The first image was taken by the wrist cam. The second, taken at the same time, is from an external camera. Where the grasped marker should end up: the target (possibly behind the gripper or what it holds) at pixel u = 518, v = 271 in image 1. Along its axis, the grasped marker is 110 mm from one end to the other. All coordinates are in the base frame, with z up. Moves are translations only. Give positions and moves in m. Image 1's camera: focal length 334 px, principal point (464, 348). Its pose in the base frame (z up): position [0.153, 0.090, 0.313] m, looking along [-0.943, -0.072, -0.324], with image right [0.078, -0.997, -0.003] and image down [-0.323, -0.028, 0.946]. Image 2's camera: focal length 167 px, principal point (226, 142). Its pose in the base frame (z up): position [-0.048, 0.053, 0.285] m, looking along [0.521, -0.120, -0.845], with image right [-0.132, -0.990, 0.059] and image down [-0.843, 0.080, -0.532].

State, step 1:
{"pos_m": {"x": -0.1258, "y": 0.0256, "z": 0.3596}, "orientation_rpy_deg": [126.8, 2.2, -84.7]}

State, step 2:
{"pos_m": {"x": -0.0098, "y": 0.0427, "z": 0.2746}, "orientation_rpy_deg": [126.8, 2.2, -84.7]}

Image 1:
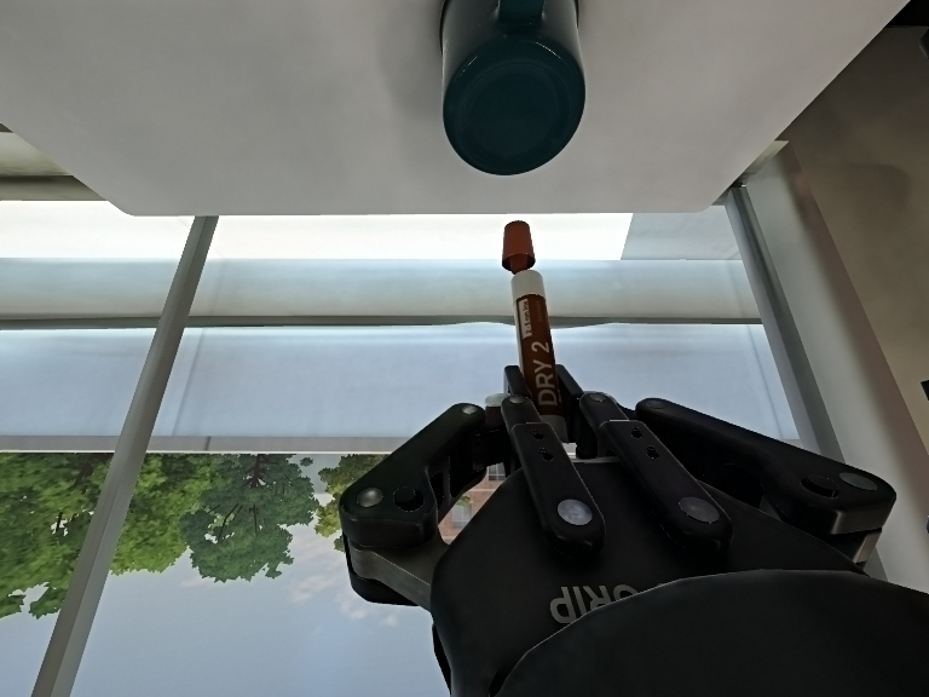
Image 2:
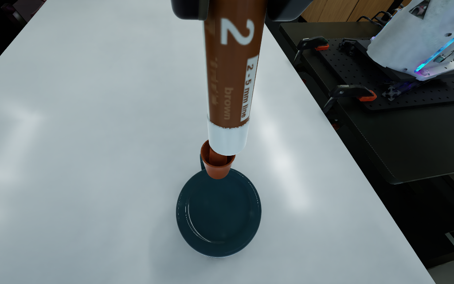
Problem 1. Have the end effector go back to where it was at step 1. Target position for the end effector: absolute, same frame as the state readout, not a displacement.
{"x": -0.1258, "y": 0.0256, "z": 0.3596}
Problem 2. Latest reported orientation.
[126.8, 2.2, -84.7]
